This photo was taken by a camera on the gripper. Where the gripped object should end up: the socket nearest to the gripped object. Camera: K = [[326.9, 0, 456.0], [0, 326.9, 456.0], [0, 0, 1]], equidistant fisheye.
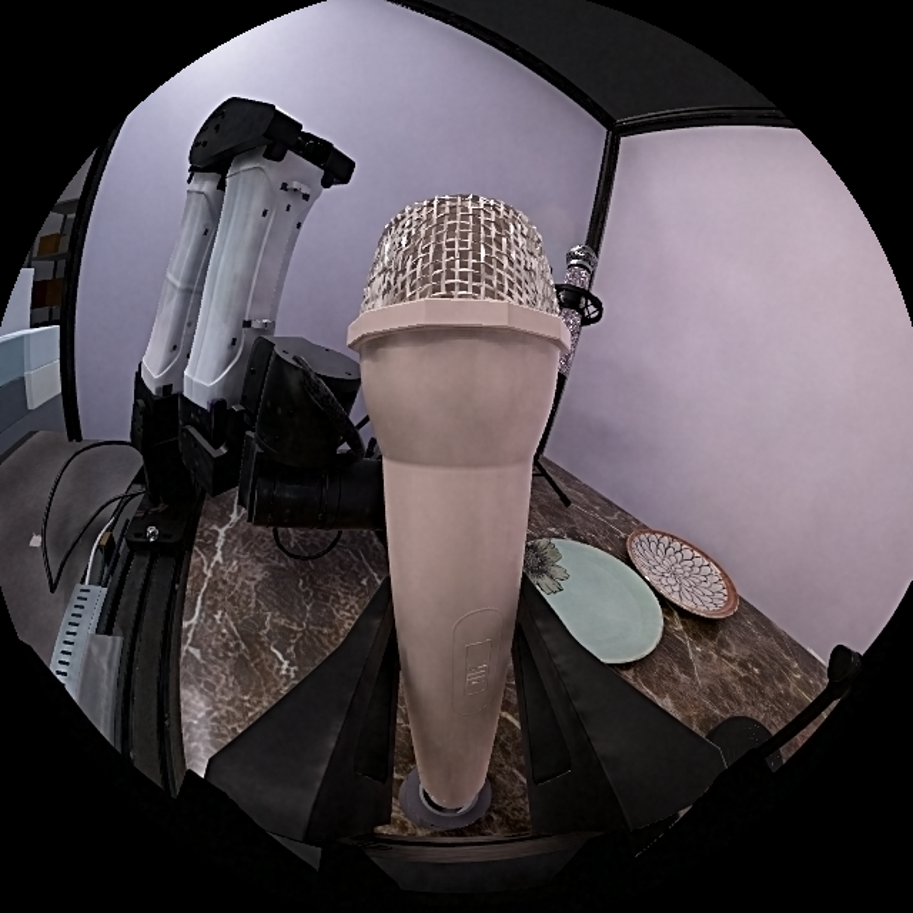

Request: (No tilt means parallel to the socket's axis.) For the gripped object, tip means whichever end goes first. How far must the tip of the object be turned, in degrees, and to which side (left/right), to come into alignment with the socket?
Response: 12 degrees, left

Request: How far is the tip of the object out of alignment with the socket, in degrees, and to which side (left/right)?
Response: 12 degrees, right

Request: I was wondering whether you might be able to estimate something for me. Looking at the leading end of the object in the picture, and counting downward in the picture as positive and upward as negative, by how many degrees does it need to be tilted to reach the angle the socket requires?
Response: -12°

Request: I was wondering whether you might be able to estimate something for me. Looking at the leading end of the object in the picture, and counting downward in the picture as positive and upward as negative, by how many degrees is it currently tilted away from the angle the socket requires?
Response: +12°

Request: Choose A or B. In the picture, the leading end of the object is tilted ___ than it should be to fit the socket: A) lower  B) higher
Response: A
